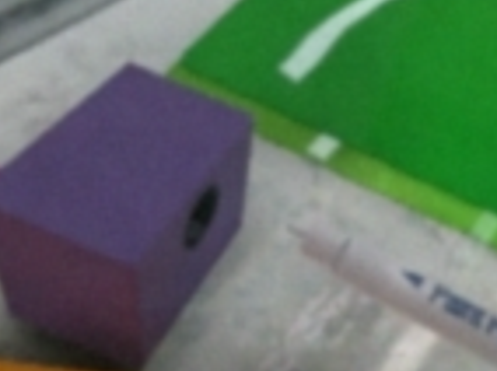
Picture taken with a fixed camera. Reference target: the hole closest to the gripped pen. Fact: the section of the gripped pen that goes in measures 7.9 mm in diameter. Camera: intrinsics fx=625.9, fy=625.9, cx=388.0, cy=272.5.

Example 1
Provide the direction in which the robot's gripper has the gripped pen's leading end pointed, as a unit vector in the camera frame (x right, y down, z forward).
[-0.87, -0.48, 0.06]

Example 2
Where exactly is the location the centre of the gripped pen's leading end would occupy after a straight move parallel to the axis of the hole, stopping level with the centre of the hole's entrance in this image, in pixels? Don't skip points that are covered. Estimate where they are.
(204, 188)

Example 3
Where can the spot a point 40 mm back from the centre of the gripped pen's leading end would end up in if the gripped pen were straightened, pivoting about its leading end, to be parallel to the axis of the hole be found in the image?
(463, 298)

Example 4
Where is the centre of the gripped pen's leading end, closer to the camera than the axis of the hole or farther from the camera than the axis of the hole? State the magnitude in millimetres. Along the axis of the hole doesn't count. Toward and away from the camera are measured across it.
Can't tell exactly from this view: somewhere between 14.0 mm closer and 3.0 mm closer. I'd look again from closer, or from another side.

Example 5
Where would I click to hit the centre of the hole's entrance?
(202, 217)

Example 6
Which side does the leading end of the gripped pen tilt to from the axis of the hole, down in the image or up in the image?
up

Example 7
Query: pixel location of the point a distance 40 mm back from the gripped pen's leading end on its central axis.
(455, 317)

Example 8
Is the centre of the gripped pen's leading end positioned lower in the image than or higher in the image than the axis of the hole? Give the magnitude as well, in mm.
higher, 5.8 mm

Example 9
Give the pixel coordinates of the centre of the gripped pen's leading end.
(287, 223)

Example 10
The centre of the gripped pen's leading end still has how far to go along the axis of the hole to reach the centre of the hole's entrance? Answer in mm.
18.8 mm
